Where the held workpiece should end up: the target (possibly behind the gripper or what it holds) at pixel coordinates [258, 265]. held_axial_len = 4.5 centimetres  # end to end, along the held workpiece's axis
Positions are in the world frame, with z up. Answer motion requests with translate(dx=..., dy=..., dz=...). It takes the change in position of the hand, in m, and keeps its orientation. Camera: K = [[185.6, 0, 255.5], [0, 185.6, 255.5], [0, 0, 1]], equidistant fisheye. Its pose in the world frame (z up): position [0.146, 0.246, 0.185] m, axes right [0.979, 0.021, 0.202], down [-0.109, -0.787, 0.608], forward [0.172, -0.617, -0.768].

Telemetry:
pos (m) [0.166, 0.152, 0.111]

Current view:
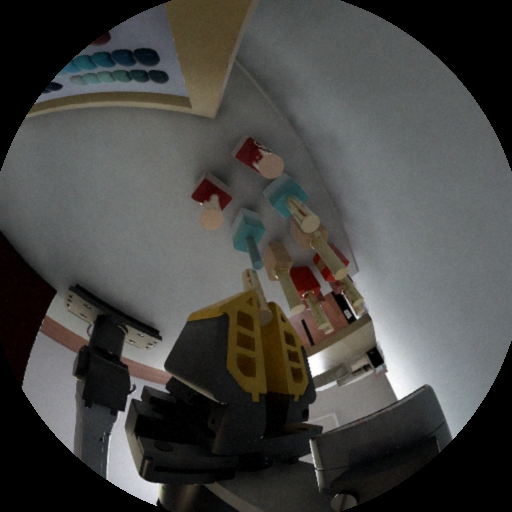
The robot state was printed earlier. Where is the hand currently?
[0.166, 0.152, 0.111]
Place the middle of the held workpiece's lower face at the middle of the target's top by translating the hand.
translate(dx=0.008, dy=0.004, dz=-0.006)
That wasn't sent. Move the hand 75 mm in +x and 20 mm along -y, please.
translate(dx=0.075, dy=-0.020, dz=0.000)
